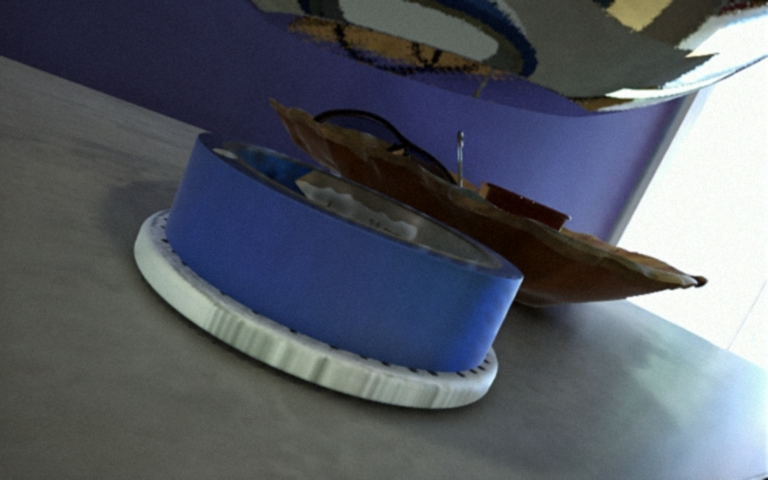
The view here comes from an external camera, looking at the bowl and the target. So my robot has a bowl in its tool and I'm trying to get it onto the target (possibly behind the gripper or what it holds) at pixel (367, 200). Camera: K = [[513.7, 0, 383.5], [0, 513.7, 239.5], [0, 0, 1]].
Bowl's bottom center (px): [424, 70]
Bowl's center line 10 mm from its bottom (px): [436, 31]
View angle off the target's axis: 84°
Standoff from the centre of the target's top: 37.4 mm
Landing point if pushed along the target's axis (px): [368, 202]
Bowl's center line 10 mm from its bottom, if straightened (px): [440, 33]
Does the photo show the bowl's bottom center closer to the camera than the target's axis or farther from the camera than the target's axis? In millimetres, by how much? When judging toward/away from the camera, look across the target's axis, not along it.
Can't tell exactly from this view: probably between 11.0 mm closer and 1.0 mm farther. I'd look again from closer, or from another side.
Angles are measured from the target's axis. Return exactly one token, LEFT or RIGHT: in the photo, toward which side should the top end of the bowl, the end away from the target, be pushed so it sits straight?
RIGHT
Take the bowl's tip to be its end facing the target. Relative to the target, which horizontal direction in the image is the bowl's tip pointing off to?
Right
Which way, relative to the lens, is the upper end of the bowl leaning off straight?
Toward the lens
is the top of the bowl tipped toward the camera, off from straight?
yes
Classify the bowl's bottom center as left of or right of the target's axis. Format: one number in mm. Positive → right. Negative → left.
0.3
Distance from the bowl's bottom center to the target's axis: 4.6 mm
